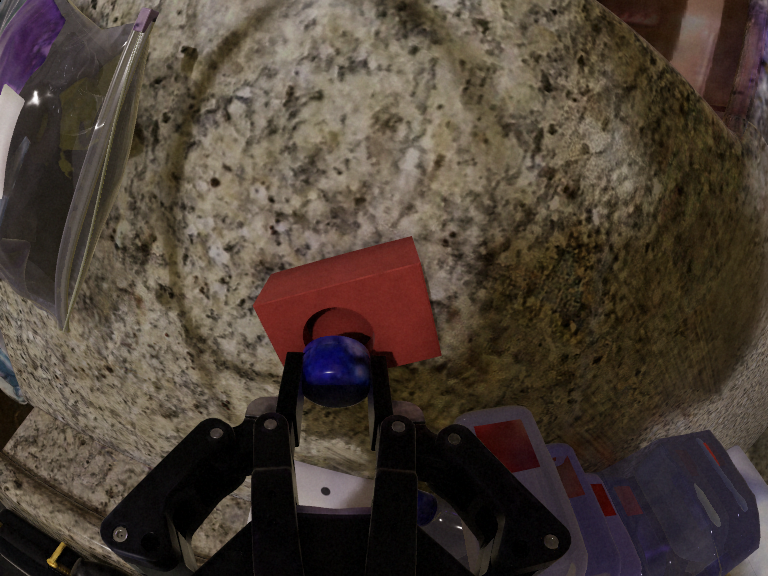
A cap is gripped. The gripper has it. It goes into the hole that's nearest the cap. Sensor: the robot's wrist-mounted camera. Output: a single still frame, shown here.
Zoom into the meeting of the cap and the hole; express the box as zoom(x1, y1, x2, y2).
zoom(230, 270, 390, 430)
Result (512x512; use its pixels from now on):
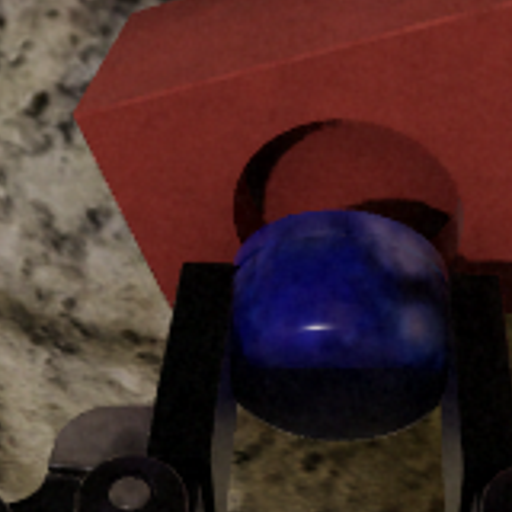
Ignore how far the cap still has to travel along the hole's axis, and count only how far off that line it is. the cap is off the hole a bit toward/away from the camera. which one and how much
away, 3.6 mm
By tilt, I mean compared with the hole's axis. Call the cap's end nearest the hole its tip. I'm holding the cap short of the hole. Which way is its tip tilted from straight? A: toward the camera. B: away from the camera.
A
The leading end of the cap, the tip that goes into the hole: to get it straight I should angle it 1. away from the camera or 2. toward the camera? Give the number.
1
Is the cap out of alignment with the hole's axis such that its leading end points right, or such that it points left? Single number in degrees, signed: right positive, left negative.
-4
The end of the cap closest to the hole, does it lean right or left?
It leans left.
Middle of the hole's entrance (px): x=347, y=219
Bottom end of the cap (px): x=339, y=281
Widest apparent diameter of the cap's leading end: 216 px
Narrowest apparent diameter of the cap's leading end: 133 px
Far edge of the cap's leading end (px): x=330, y=342
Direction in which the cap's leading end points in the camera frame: [-0.06, -0.65, 0.76]
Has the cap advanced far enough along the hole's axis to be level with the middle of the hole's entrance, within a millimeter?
No
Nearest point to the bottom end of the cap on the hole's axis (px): x=341, y=261
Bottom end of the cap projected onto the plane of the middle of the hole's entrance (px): x=345, y=239
